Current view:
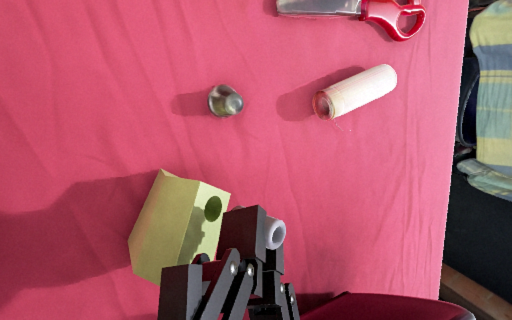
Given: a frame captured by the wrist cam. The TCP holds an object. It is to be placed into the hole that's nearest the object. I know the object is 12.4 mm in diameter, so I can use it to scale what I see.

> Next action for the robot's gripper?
Tilt the object's back end 7° toward the top of the picture and 8° to the far side, pivoting on its leading end. Shift the object 1.8 mm toward the top of the picture and 2.4 mm to the far side. Then slide it straight in.

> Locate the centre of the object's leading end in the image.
(236, 217)

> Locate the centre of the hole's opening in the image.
(213, 208)

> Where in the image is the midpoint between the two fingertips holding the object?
(254, 219)

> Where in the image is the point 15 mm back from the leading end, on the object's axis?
(259, 227)

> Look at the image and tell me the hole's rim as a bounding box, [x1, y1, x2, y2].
[204, 195, 221, 222]

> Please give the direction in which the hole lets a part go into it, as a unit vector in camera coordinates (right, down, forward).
[-0.84, -0.07, 0.53]

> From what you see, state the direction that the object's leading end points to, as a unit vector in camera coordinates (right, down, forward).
[-0.73, -0.14, 0.67]

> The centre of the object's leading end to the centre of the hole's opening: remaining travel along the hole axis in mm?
16.5 mm

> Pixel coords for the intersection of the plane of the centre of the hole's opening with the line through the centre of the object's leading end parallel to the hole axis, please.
(209, 211)

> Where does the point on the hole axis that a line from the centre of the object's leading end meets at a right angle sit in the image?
(239, 214)
